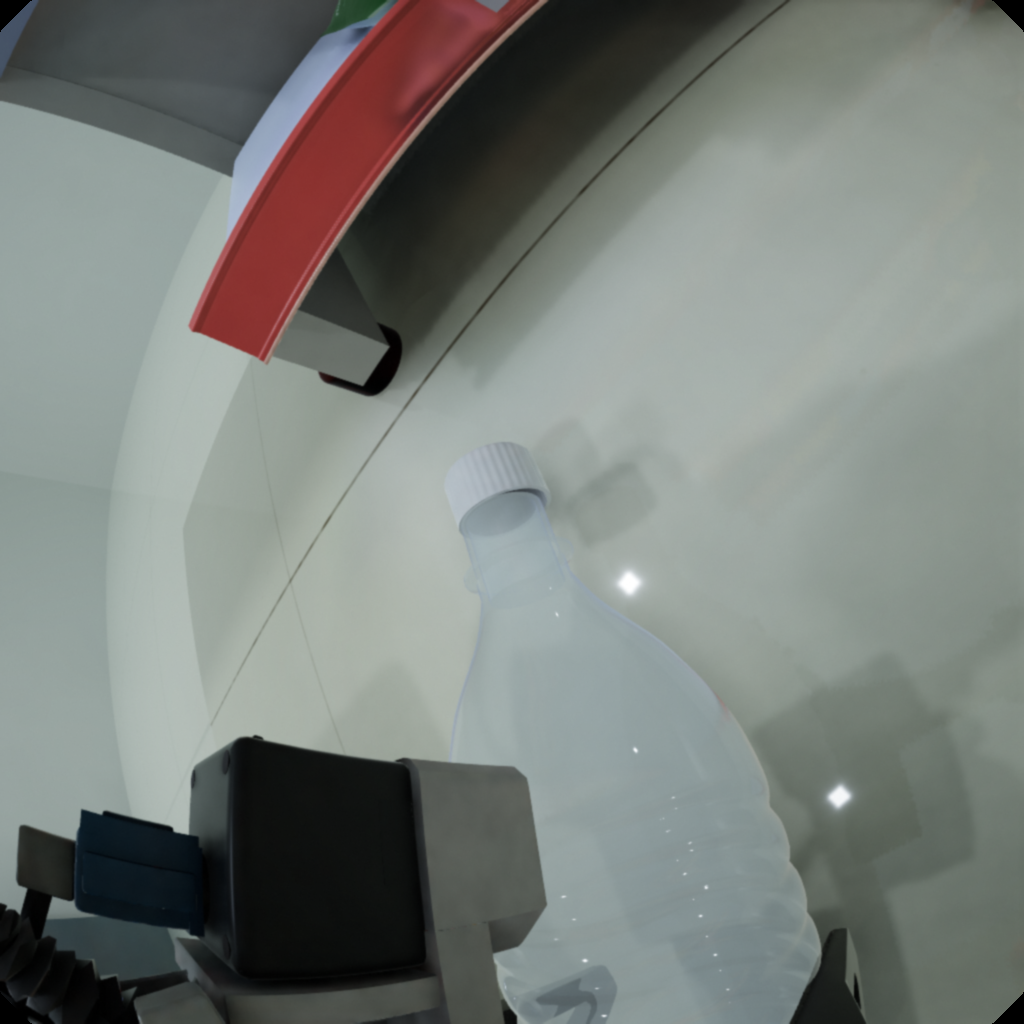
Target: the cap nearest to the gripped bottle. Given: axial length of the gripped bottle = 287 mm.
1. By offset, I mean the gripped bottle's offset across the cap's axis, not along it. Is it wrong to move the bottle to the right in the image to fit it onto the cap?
No
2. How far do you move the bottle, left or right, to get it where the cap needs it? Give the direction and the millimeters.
1.4 mm right
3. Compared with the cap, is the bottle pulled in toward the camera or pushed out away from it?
Pulled in
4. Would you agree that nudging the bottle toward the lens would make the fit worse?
Yes
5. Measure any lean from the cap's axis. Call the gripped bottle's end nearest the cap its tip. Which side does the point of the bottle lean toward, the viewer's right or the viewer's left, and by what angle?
The viewer's right, 2°
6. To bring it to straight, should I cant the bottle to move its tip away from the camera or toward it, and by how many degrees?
Tip toward the camera, 3°
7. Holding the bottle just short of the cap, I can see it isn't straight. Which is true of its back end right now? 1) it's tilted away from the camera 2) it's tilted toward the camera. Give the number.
2
